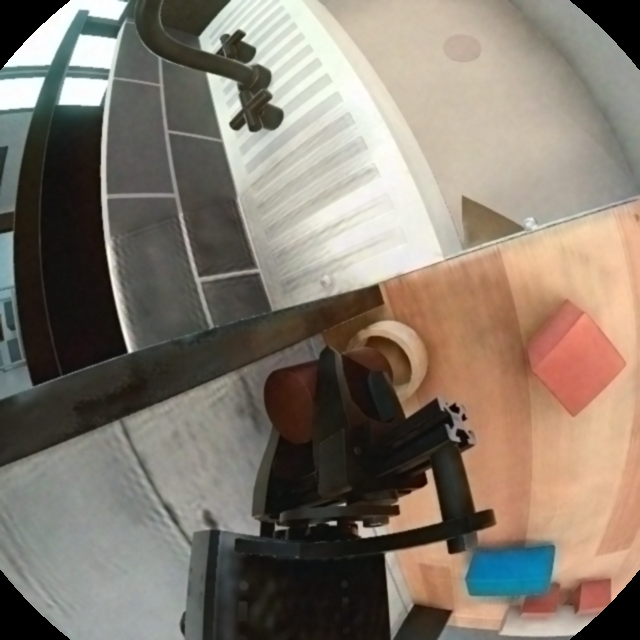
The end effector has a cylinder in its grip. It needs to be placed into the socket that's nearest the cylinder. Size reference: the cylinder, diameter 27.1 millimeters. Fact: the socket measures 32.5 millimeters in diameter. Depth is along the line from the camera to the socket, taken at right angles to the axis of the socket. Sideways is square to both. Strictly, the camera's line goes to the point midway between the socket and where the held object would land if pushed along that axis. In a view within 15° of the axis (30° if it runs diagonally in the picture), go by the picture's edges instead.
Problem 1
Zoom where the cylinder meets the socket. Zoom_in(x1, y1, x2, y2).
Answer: zoom_in(280, 280, 480, 480)
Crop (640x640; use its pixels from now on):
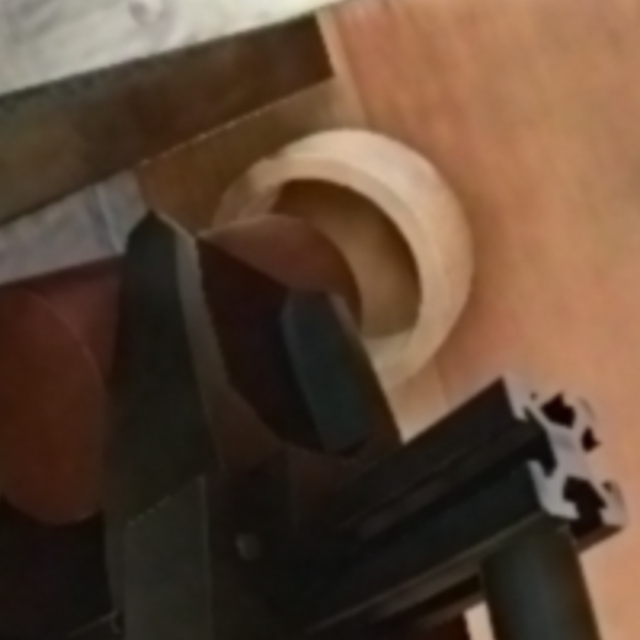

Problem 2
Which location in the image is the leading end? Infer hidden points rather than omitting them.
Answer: (282, 304)

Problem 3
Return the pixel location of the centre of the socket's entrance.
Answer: (317, 283)

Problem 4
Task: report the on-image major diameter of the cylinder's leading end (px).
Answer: 181 px

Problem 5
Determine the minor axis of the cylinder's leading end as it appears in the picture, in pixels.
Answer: 148 px

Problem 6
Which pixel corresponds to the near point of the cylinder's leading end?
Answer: (343, 251)

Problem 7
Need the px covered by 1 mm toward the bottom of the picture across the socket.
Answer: 6.6

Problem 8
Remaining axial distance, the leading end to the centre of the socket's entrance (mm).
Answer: 5.9 mm

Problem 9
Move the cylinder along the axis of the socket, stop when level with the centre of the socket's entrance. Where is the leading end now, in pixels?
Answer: (300, 289)

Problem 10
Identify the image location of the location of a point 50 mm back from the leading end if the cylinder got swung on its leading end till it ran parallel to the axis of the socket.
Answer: (68, 478)

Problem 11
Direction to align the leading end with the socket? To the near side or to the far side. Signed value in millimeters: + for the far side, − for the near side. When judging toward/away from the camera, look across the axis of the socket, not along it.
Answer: -3.2

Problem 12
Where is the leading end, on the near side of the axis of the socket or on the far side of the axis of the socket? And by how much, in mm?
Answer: Far side, 3.2 mm

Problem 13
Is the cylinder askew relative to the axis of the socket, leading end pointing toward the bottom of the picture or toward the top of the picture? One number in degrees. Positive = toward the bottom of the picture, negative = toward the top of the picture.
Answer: 10

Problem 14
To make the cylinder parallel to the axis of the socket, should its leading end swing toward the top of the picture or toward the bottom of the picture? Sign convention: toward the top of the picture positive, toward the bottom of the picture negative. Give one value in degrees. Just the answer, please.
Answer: 10
